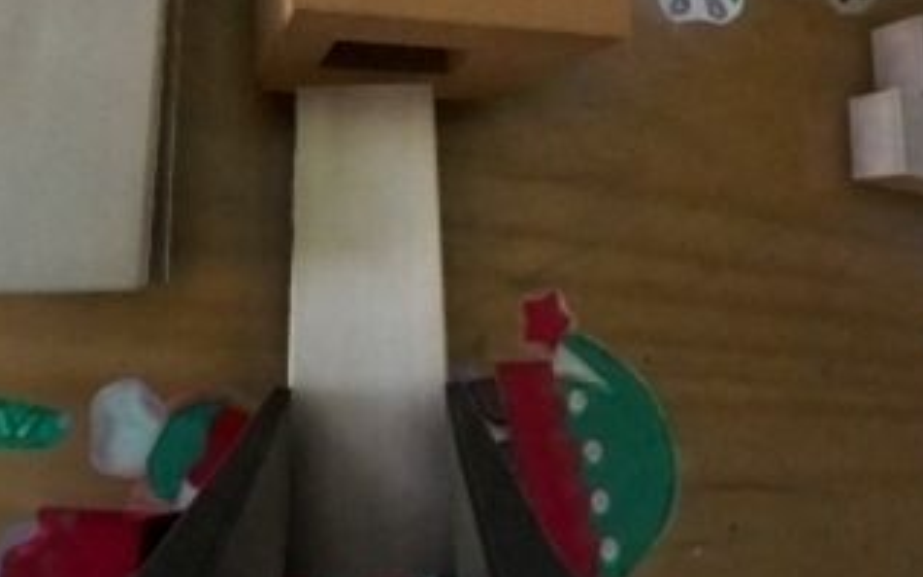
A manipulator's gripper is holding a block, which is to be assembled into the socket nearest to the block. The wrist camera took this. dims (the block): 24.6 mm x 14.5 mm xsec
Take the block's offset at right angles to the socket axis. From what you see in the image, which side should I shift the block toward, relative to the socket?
The right
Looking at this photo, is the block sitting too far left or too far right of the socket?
It's sitting too far left.
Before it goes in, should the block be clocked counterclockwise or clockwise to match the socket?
clockwise
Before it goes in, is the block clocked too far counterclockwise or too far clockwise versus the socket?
counterclockwise
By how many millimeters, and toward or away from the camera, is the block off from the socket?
9 mm away from the camera.
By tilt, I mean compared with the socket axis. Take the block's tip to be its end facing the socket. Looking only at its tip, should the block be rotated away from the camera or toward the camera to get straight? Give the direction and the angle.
Toward the camera, 9°
